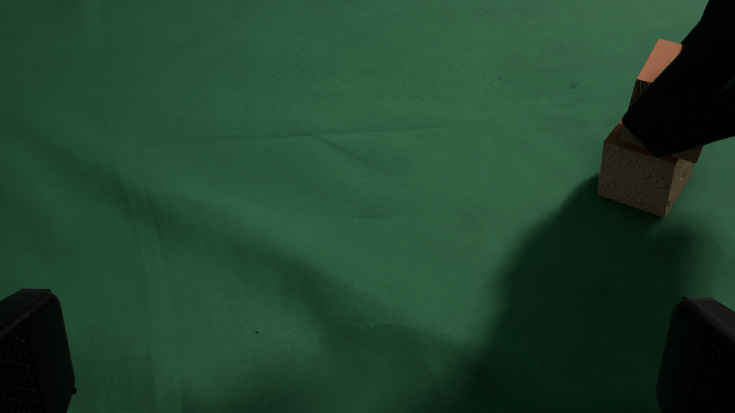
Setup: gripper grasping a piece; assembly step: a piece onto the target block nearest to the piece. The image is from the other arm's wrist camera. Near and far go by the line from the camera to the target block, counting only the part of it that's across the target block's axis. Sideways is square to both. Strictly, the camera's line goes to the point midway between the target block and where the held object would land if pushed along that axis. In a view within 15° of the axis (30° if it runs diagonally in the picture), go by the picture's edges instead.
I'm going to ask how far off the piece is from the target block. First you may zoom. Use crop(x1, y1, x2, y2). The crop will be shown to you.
crop(485, 0, 735, 250)
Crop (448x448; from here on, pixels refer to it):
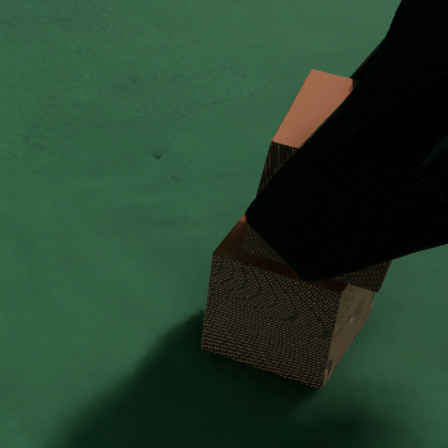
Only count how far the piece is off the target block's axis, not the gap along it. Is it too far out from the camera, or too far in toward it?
Too far in toward the camera, 3.8 mm.
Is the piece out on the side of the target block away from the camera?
No
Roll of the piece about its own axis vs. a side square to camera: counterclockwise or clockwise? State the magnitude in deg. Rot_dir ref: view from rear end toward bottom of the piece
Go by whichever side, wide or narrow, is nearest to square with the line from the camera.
4° clockwise
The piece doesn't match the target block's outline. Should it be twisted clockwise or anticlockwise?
clockwise
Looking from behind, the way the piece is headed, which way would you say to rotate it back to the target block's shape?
Clockwise.
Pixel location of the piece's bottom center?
x=326, y=232
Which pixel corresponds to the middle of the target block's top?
x=302, y=235
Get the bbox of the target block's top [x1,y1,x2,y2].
[210, 183, 393, 293]
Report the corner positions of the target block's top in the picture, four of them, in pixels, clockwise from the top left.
x=266, y=183, x=393, y=218, x=341, y=293, x=210, y=253
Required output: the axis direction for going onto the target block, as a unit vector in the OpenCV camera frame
[0.12, 0.73, 0.67]
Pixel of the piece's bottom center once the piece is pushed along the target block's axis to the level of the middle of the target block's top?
x=323, y=248
